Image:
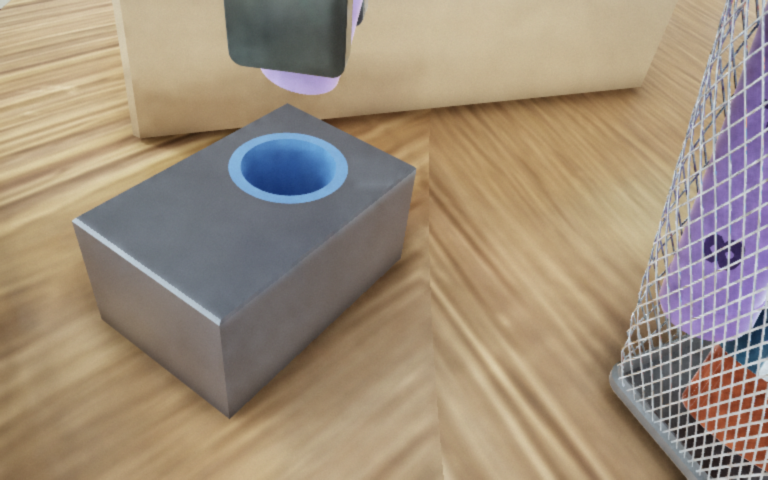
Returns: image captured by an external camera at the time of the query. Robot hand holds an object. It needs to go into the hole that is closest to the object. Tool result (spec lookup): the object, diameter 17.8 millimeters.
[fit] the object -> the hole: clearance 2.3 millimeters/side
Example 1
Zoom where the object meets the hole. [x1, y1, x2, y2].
[150, 0, 420, 270]
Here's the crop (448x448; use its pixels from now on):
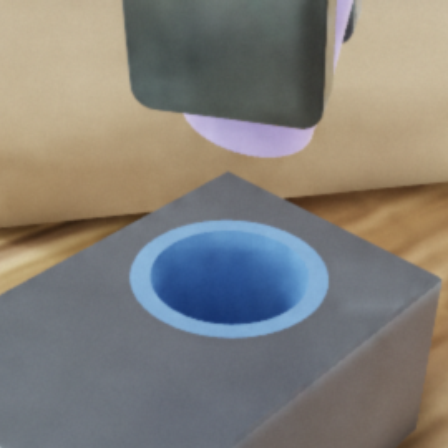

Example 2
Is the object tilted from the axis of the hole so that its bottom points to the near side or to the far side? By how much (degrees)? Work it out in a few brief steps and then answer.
If it were straight, the object would be seen about 62° from end-on
It's seen about 59° from end-on
Its top leans 62 - 59 = 3° to the near side, so its bottom points to the far side
Answer: far side, 3 degrees

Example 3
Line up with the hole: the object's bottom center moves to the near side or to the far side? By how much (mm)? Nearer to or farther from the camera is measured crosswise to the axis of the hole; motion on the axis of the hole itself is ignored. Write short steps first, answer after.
Bottom at (247, 119), hole at (230, 275)
Gap along the axis ≈ 24.4 mm
Pushed straight in, it lands at (244, 276)
Its miss has a component of 1.5 px to the near side
Scale that way ≈ 4.22 px/mm
Offset = 1.5 / 4.22 = 0.4 mm
Answer: far side, 0.4 mm

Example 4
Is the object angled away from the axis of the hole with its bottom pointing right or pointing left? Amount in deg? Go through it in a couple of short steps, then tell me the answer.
Bottom at (247, 119)
10 mm back along its center line: (264, 47)
If it were straight, that would be at (248, 43)
The difference has a component of 15.3 px right
At about 8.48 px/mm, that's 15.3 / 8.48 = 1.8 mm
Its top leans asin(1.8 / 10) = 10° that way, so its bottom points left
Answer: left, 10 degrees

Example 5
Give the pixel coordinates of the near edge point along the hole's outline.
(229, 324)

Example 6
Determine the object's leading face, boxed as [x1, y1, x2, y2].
[180, 82, 312, 159]

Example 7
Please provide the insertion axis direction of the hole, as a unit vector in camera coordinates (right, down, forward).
[-0.11, 0.73, 0.67]

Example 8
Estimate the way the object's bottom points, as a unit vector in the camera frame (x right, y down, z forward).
[-0.29, 0.68, 0.68]

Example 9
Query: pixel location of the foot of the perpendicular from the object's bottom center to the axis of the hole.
(231, 117)
